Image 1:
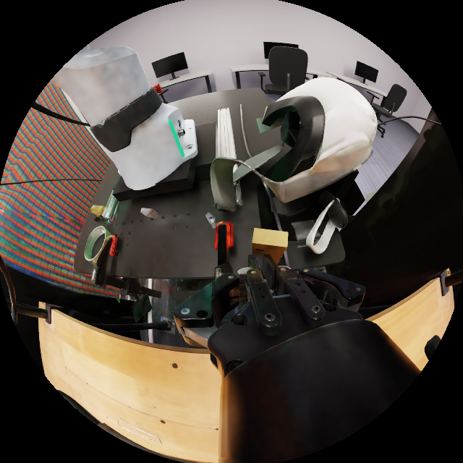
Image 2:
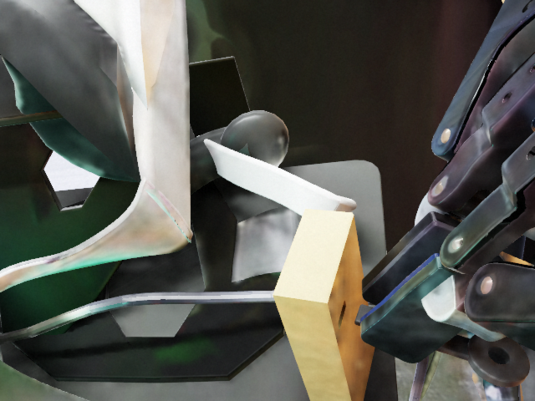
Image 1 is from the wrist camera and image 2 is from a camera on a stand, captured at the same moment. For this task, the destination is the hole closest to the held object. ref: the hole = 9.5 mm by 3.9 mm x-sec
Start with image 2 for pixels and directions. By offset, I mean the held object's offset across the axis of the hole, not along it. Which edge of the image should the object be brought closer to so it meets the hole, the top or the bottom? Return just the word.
bottom
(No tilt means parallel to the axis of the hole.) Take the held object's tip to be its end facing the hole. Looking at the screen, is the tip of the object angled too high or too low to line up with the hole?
Too high
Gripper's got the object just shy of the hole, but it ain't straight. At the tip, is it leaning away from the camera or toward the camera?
Toward
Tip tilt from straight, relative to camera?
10.0° toward the camera.
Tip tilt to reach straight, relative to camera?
10.0° away from the camera.
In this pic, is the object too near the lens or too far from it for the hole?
Too far
